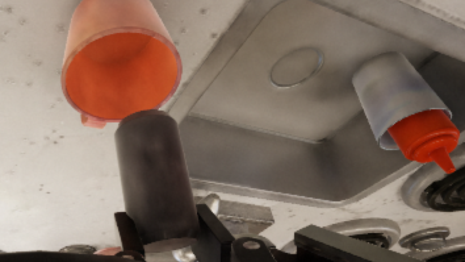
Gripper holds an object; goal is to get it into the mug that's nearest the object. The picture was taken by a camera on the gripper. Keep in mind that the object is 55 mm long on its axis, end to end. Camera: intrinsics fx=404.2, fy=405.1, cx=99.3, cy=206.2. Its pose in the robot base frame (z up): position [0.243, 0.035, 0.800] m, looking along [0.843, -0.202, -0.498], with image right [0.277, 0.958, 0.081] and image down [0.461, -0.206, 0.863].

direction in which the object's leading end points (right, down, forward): [-0.13, -0.94, 0.32]
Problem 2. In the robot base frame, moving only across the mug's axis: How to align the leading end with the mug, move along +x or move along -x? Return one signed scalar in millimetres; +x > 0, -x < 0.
-1.3
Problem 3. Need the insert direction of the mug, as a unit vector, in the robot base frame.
[0.00, 0.00, -1.00]
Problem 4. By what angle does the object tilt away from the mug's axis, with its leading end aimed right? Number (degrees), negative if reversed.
-1
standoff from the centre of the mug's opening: 27.3 mm
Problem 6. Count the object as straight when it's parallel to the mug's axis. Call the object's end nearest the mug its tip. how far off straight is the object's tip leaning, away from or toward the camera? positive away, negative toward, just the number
-12°
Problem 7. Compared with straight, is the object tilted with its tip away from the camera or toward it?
It's tilted with its tip toward the camera.
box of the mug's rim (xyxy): [65, 32, 177, 120]
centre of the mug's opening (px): (121, 81)
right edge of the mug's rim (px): (178, 70)
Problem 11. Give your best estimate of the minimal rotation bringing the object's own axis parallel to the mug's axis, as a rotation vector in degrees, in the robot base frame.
[0, -12, 0]
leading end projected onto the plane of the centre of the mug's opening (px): (136, 80)
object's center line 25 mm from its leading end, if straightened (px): (152, 171)
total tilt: 12°
